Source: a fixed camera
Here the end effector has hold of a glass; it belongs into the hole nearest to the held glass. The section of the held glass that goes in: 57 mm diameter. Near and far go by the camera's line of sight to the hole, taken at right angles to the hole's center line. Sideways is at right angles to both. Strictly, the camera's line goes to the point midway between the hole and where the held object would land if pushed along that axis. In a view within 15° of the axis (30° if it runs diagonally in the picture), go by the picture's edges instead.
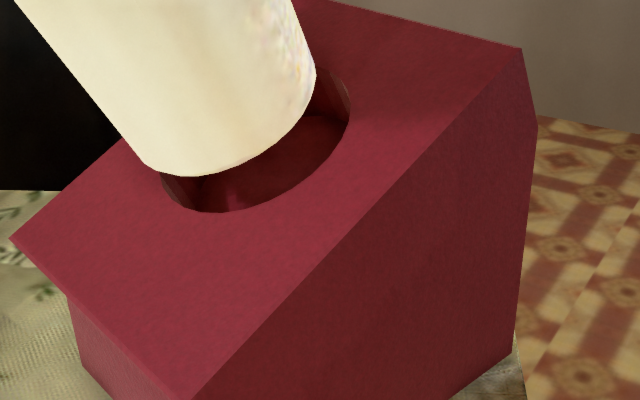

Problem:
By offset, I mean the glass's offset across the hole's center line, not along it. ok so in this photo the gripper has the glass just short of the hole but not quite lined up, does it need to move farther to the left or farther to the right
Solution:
farther to the right
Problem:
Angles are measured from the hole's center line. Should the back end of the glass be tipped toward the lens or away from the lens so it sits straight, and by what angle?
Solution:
Toward the lens, 2°
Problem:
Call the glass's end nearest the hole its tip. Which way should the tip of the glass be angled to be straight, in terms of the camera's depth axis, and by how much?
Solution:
Away from the camera, 2°
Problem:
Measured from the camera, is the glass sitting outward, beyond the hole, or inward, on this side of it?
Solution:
Outward
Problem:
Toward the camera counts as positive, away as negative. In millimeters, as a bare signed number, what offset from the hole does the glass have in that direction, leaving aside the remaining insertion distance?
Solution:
-8.4
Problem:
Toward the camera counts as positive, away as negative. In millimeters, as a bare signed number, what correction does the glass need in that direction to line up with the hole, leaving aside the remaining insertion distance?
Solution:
8.4
